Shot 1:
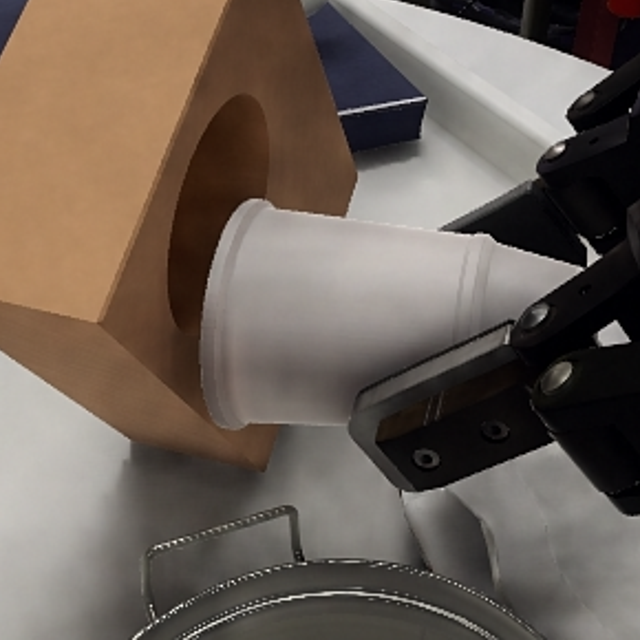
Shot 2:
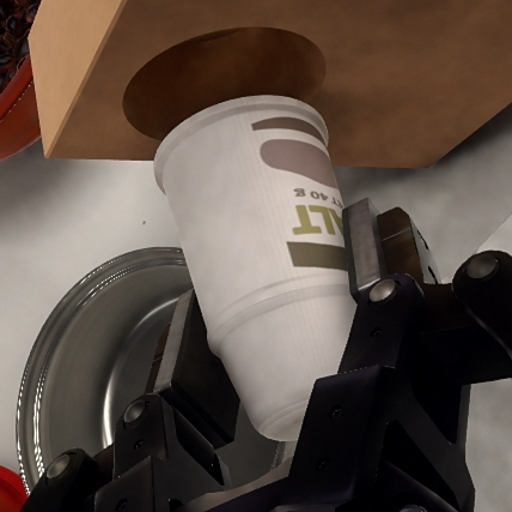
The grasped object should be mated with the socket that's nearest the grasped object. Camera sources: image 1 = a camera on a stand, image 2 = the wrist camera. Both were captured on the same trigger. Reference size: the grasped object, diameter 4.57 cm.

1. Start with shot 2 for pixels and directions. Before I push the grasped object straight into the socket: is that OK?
No. Tilt the grasped object's rear end 7 degrees further from the camera, pivoting on its leading end. Shift the grasped object 19 mm nearer to the camera. Then push it straight in.
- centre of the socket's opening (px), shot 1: (223, 214)
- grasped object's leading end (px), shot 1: (241, 311)
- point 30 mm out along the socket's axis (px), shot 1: (365, 243)
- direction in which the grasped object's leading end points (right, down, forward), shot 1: [-0.99, -0.06, 0.12]
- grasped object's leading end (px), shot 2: (241, 152)
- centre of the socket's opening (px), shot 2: (226, 92)
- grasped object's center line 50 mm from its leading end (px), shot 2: (294, 329)
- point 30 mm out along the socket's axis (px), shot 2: (255, 204)
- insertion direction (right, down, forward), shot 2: [-0.25, -0.89, 0.39]
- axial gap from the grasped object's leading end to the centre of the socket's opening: 7 mm
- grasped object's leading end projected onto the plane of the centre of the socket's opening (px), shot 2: (235, 129)
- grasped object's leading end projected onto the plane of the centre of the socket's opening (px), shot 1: (208, 304)
